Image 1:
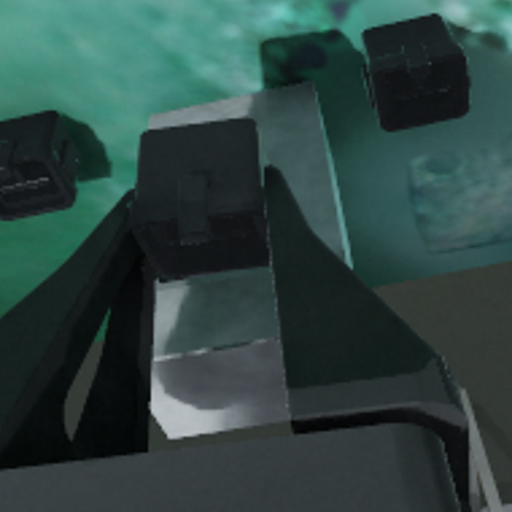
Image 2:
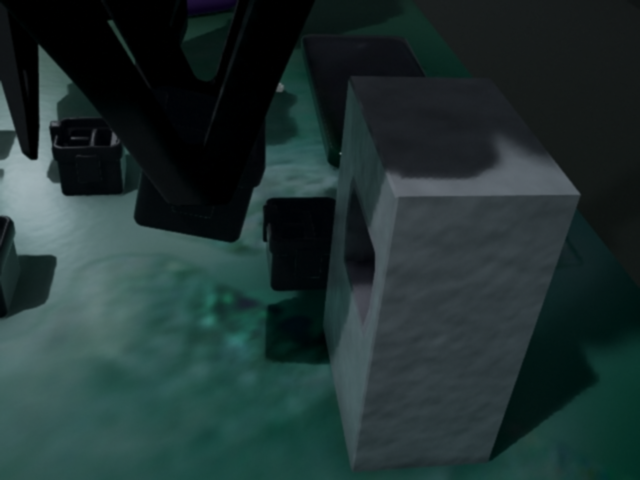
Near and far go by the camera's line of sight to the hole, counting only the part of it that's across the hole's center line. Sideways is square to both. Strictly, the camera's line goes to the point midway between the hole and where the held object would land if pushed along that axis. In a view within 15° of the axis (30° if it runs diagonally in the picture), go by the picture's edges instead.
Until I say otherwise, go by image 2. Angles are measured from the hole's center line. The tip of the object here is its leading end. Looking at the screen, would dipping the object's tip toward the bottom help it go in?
No

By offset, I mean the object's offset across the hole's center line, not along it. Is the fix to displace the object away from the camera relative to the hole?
Yes

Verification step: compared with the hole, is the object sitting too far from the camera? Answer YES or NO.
NO

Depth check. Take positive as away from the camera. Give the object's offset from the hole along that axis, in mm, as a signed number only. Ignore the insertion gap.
-3.0

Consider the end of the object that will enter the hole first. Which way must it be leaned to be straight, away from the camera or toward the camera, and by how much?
Toward the camera, 4°

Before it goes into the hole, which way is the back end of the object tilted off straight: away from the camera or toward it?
The back end is tilted 4° toward the camera.

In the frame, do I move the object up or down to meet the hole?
down

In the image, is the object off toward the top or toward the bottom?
Top
